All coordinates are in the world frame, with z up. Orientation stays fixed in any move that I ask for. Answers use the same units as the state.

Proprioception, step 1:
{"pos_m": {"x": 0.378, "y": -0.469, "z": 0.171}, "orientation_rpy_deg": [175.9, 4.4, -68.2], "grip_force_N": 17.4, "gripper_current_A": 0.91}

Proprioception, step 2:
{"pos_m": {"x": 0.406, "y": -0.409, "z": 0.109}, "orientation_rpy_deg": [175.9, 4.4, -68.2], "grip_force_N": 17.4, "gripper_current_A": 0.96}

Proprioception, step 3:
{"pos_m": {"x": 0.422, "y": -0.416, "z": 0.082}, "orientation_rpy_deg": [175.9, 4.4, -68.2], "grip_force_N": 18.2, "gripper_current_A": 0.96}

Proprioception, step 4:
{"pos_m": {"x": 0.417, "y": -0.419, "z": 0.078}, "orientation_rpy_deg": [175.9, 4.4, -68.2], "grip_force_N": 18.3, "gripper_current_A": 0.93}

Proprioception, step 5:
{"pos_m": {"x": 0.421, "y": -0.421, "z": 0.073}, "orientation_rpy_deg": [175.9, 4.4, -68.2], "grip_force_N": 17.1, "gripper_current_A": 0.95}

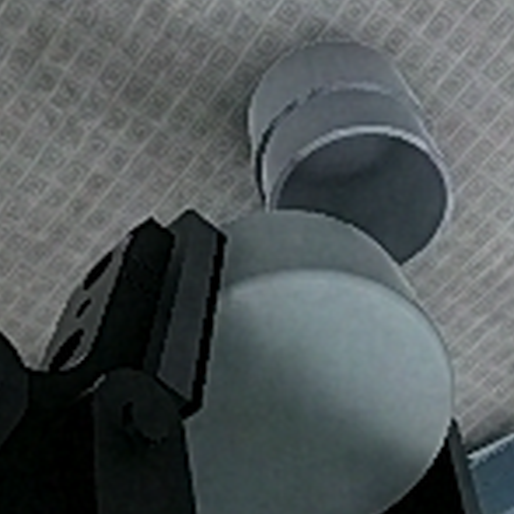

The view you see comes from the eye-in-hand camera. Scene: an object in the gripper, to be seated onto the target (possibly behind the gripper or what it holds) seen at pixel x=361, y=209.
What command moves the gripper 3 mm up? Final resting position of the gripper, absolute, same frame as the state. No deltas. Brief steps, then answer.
Now at {"x": 0.421, "y": -0.421, "z": 0.073}
Move by {"x": 0.000, "y": 0.000, "z": 0.003}
x: 0.421 + 0.000 = 0.421
y: -0.421 + 0.000 = -0.421
z: 0.073 + 0.003 = 0.076
Answer: {"x": 0.421, "y": -0.421, "z": 0.076}
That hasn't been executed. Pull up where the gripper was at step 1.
{"x": 0.378, "y": -0.469, "z": 0.171}
